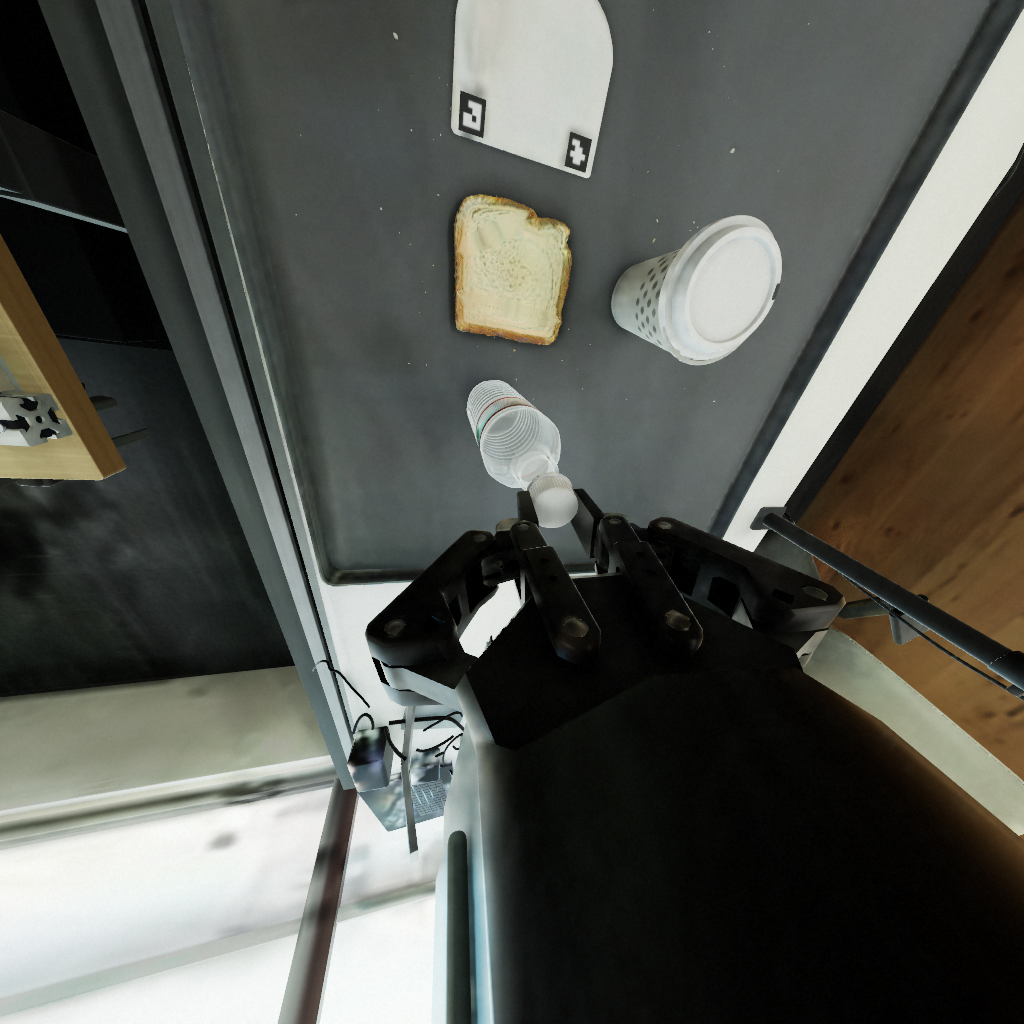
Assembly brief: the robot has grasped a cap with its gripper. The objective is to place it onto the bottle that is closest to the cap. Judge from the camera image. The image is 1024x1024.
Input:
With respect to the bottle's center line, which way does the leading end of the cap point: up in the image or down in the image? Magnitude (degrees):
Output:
2.1 deg up

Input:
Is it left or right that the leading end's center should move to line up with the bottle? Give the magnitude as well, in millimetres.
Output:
0.3 mm left
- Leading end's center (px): (548, 493)
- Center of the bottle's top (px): (538, 475)
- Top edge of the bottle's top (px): (539, 458)
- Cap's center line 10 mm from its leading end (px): (552, 503)
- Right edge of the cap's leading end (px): (572, 492)
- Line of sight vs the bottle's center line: 29.7 deg
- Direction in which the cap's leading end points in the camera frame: [-0.09, -0.56, 0.83]
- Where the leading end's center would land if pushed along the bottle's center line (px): (538, 477)
